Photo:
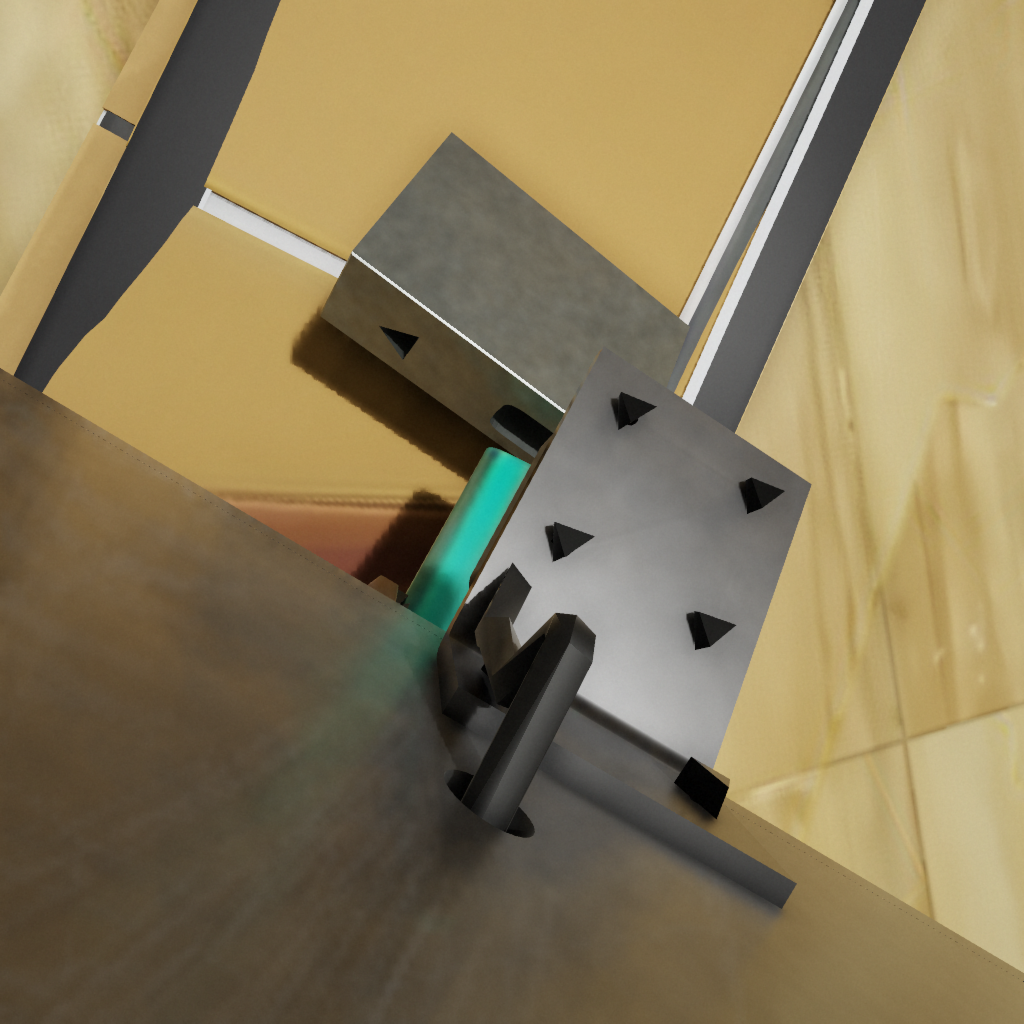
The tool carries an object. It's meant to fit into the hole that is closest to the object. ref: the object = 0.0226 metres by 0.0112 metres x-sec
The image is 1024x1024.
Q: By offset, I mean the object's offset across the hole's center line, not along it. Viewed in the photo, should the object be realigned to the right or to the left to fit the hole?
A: Left
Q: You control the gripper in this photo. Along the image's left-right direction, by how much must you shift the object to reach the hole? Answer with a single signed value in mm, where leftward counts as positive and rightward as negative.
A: +1.9 mm
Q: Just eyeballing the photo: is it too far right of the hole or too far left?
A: It's too far right.
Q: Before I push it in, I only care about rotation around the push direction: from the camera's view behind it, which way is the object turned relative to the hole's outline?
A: Counterclockwise
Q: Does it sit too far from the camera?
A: Yes.
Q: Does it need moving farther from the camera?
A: No.
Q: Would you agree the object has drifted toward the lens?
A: No
